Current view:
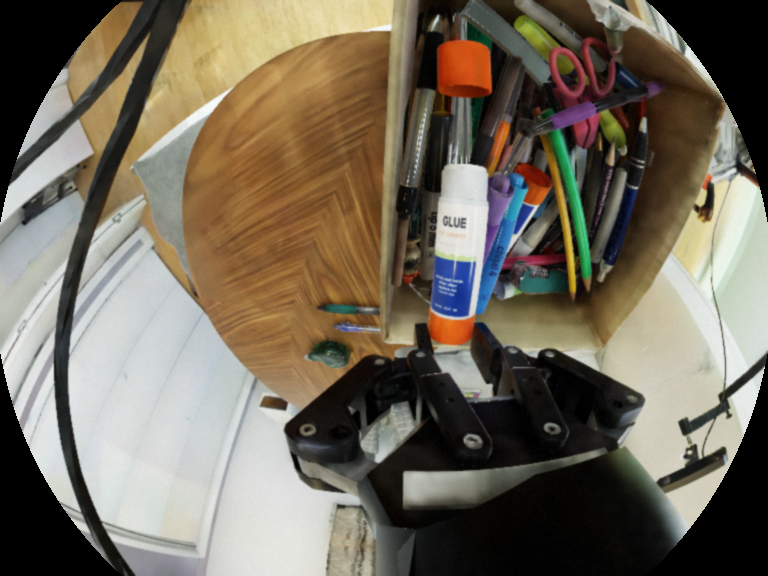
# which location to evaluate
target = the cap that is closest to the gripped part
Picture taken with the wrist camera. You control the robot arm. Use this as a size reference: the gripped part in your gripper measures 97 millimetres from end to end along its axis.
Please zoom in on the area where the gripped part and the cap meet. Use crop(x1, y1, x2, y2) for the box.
crop(310, 60, 610, 360)
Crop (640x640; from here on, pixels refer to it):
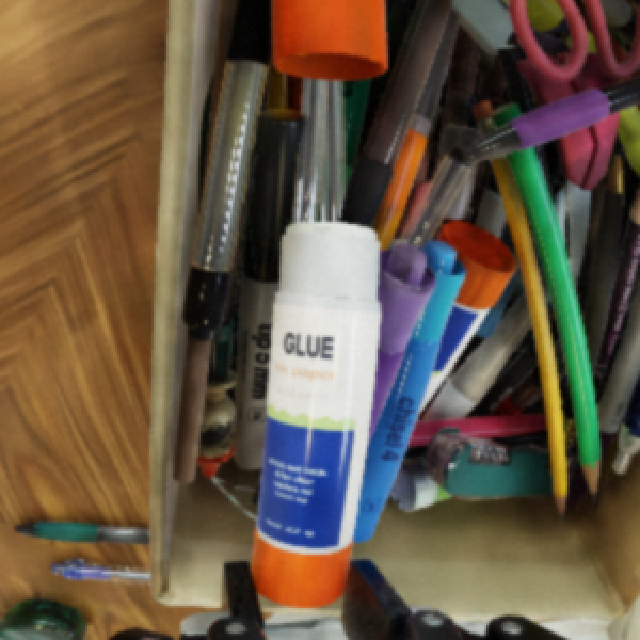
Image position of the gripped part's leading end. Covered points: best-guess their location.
x=331, y=227
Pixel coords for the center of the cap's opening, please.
x=330, y=67
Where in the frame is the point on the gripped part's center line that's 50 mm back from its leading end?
x=320, y=426
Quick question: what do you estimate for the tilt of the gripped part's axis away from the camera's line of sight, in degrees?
82.0 degrees
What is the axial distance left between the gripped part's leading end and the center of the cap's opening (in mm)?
41 mm
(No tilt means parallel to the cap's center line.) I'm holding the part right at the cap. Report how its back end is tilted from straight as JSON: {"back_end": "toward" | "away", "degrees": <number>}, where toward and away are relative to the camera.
{"back_end": "toward", "degrees": 8.0}
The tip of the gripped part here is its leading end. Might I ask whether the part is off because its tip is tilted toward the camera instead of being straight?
No
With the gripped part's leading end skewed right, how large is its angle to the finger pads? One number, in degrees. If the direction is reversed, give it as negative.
1.2
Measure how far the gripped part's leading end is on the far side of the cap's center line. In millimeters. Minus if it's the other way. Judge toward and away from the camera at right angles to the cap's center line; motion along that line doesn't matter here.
0
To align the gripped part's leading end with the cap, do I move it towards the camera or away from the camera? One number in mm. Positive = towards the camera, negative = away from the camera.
0
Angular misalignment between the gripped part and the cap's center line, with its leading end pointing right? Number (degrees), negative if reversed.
0.0
